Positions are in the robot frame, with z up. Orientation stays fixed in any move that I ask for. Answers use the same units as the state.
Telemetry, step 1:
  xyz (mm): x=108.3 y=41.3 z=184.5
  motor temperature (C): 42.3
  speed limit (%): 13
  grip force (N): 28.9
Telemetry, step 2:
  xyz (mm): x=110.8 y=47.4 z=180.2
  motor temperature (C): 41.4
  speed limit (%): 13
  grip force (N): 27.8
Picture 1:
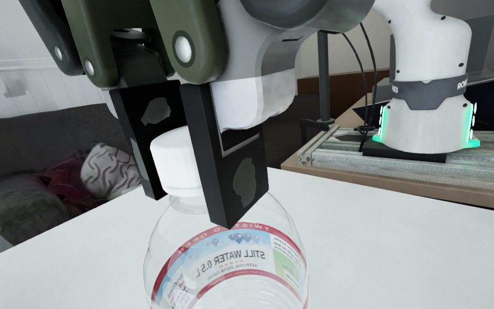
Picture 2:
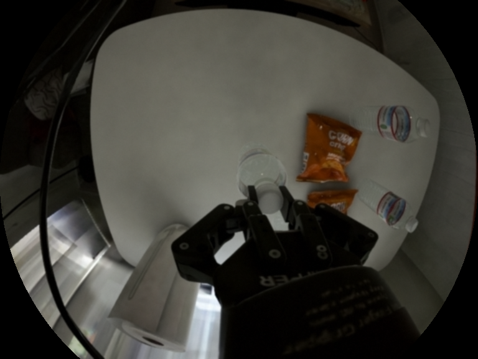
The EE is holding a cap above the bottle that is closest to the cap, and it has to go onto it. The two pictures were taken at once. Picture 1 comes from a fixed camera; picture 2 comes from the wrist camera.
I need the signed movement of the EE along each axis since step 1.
x=2.5 y=6.1 z=-4.3
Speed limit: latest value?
13%
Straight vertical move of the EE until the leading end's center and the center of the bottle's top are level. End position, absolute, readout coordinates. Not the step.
x=110.8 y=47.4 z=174.0
